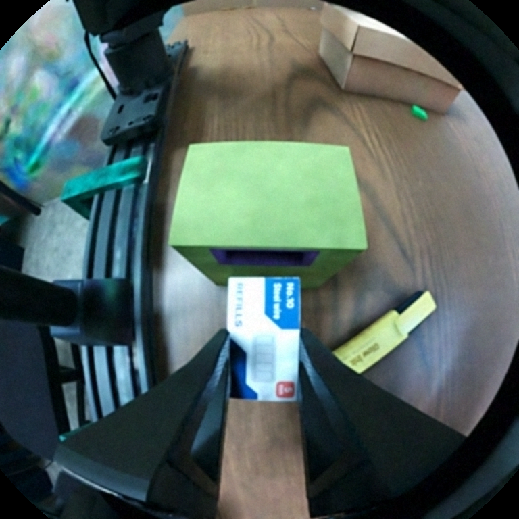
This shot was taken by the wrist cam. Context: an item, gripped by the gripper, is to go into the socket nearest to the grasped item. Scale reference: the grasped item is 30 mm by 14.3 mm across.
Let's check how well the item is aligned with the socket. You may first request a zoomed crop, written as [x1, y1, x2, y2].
[130, 230, 380, 480]
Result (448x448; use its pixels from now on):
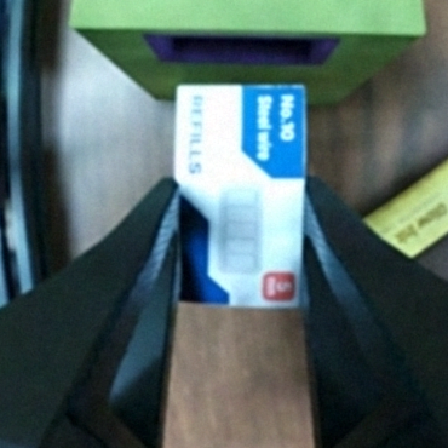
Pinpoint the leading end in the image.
(242, 89)
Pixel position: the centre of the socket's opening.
(241, 51)
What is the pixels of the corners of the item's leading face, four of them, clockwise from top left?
(177, 85), (304, 85), (301, 93), (189, 93)
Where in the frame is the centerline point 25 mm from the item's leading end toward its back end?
(241, 190)
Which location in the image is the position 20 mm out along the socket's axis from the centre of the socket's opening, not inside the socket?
(239, 141)
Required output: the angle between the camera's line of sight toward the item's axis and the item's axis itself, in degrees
82
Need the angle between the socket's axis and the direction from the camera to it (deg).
73
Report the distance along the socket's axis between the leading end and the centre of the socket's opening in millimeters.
6.2 mm
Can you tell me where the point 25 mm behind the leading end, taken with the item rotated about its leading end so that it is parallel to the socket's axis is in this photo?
(239, 190)
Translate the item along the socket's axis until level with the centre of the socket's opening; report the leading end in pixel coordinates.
(243, 65)
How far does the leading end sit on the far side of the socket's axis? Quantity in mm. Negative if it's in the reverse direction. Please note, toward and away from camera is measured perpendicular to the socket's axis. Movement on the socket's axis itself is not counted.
12.8
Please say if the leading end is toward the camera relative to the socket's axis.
no
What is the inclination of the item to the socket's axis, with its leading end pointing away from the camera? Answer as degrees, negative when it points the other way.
-3
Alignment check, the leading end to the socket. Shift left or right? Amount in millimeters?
0.5 mm left
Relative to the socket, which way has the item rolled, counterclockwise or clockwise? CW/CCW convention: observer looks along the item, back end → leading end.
counterclockwise
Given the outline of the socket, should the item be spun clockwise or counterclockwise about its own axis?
clockwise
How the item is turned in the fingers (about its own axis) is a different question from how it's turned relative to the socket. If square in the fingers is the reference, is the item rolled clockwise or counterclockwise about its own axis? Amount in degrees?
7° counterclockwise
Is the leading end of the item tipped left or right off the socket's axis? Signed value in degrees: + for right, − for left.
-1
